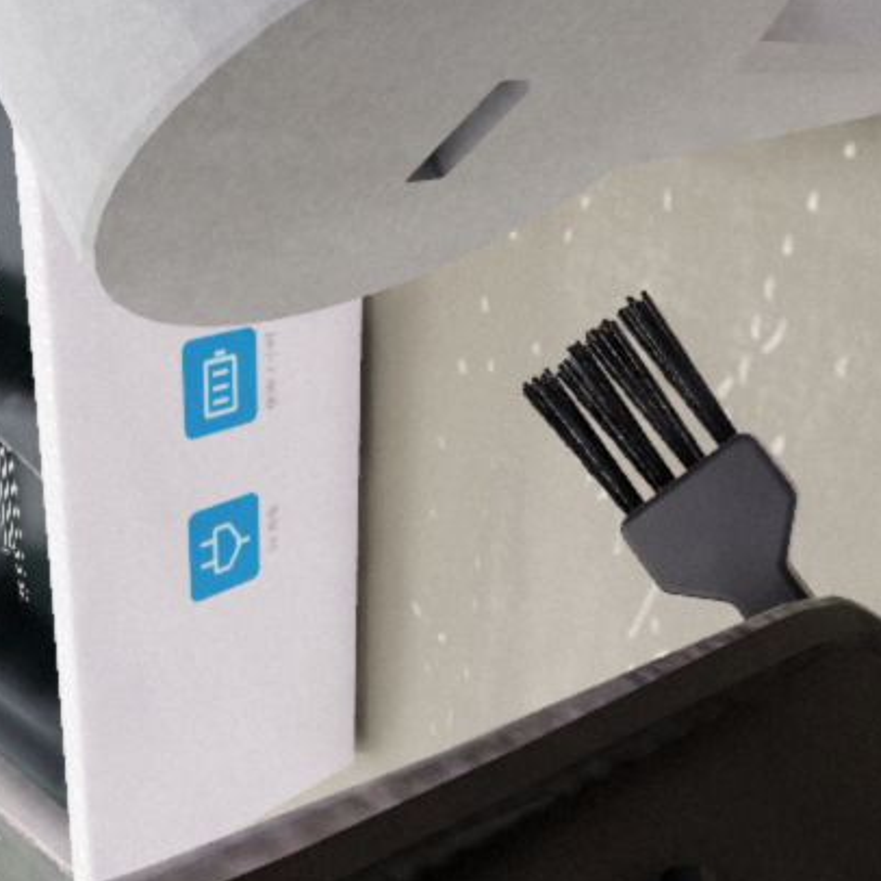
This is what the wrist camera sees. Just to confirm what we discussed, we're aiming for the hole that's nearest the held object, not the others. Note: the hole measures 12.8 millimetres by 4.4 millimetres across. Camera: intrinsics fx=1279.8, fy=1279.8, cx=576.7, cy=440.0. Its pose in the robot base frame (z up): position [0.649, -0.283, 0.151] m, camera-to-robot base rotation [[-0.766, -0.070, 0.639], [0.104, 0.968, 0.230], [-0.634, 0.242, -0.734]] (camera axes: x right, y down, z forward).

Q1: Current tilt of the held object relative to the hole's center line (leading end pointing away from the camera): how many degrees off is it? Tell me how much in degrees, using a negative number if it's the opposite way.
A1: 0

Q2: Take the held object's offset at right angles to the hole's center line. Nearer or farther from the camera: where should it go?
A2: nearer

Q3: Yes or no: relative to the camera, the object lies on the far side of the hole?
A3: Yes

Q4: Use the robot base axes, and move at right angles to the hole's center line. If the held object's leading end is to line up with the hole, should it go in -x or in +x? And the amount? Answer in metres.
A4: -x, 0.002 m

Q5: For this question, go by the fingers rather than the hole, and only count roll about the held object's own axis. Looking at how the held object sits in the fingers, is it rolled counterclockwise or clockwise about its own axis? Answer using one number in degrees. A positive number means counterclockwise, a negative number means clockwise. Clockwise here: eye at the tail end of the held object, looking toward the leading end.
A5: -25

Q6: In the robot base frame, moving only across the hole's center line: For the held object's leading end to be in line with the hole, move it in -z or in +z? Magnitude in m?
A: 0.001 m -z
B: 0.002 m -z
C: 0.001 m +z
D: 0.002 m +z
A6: D

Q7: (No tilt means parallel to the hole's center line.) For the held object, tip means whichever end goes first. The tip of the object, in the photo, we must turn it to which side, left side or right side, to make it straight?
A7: right

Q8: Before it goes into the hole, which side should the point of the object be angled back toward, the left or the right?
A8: It should be angled back toward the right.

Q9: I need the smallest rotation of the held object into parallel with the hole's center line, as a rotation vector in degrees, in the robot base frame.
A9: [4, 2, -6]

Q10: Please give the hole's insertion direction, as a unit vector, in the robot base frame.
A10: [0.49, -0.87, 0.00]

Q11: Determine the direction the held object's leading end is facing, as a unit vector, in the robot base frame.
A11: [0.58, -0.81, 0.09]

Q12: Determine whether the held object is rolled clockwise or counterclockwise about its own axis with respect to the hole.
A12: Clockwise

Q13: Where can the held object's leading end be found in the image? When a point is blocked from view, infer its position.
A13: (579, 335)

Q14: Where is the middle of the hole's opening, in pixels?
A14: (470, 132)

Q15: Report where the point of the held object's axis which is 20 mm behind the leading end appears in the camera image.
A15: (741, 555)

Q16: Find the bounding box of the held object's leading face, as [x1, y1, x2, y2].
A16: [516, 284, 643, 384]

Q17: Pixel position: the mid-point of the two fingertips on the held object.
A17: (747, 623)

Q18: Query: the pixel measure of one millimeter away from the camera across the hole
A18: 5.0

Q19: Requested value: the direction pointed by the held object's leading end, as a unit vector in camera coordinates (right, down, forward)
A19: [-0.58, -0.80, 0.12]

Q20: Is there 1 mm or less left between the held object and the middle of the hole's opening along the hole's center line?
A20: No

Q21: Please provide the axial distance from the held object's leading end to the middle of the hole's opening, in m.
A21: 0.017 m

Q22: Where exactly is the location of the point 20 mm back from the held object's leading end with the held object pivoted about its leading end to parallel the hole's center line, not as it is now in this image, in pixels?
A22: (709, 576)

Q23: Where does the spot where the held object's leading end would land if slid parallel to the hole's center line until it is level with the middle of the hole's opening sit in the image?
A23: (476, 144)
